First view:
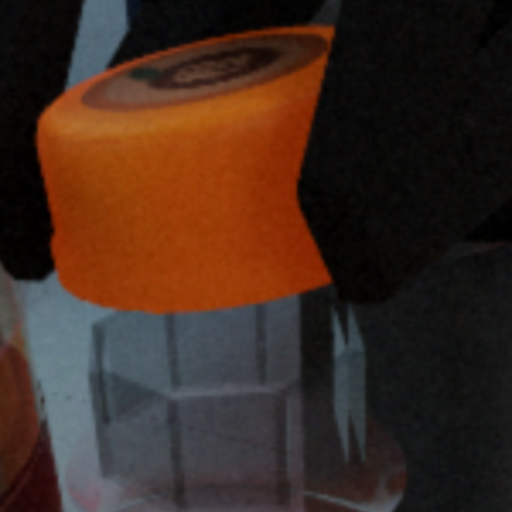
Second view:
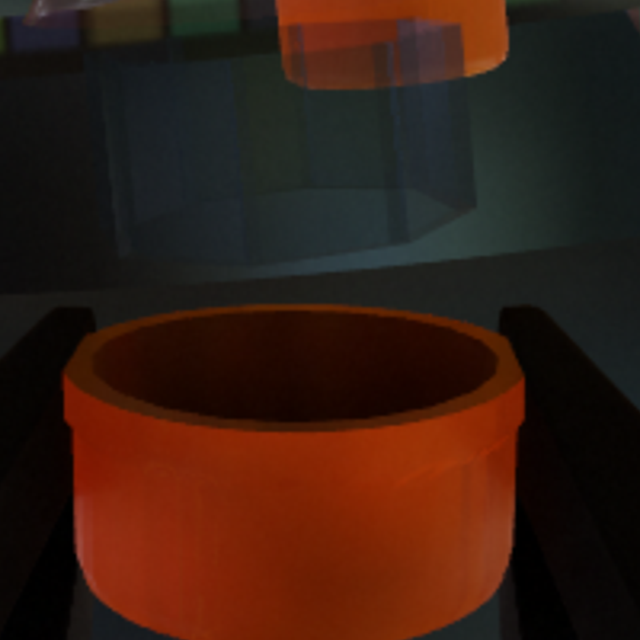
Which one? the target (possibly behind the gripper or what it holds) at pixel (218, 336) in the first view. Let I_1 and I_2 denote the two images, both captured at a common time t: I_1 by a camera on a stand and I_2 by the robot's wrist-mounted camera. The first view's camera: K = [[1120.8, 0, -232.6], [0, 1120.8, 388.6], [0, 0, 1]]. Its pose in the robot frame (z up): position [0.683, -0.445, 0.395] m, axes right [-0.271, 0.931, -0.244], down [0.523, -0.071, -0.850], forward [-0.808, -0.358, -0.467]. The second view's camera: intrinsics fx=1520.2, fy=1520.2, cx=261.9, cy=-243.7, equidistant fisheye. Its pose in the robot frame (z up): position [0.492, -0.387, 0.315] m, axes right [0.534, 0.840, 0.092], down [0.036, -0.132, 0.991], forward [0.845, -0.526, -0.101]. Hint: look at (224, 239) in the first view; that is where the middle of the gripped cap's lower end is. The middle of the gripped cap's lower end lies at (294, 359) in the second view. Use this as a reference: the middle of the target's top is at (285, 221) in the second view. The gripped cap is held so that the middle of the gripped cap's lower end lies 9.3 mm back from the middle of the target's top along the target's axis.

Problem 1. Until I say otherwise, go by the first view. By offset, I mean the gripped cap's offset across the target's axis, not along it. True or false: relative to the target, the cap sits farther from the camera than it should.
True
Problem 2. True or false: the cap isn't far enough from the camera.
False
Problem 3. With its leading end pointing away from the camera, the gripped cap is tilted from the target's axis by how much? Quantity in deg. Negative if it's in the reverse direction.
-3
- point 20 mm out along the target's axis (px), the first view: (205, 143)
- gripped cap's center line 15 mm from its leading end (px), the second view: (293, 557)
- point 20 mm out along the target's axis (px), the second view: (310, 487)
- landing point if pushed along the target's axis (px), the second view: (282, 228)
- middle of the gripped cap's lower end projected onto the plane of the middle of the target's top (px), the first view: (229, 325)
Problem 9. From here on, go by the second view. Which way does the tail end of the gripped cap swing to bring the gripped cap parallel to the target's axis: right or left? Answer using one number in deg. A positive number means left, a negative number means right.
-5
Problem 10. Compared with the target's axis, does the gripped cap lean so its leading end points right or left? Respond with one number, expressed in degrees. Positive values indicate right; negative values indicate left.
5
